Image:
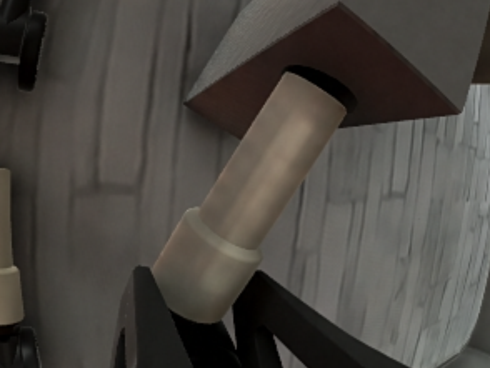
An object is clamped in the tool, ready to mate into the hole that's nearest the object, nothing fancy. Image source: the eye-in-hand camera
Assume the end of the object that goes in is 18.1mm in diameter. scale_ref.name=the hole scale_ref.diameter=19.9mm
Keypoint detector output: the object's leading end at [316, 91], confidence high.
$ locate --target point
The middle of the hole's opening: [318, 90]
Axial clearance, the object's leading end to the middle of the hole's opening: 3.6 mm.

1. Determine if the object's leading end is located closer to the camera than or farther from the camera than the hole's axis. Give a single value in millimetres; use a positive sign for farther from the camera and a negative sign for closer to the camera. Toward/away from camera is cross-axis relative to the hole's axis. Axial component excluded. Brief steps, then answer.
Leading end at [316, 91], hole at [318, 90]
Gap along the axis ≈ 3.6 mm
Pushed straight in, it lands at [323, 77]
Its miss has a component of 13.5 px closer to the camera
Scale that way ≈ 1.81 px/mm
Offset = 13.5 / 1.81 = 7.5 mm
Answer: -7.5
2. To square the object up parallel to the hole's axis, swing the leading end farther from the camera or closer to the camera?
farther
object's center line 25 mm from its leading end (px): [254, 188]
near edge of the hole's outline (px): [327, 73]
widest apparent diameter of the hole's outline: 85 px
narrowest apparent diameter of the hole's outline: 34 px
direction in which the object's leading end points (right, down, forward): [0.54, -0.84, -0.04]
